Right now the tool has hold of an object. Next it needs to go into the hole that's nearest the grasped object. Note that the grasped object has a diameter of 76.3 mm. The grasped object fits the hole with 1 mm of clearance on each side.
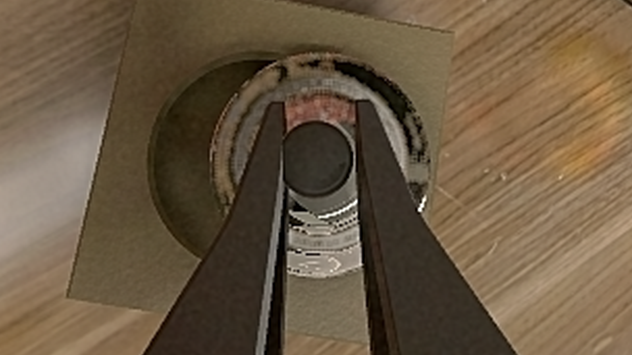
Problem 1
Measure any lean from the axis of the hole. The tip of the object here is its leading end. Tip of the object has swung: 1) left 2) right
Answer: 2
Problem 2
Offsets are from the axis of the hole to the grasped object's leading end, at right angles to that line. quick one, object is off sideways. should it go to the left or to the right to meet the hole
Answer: to the left
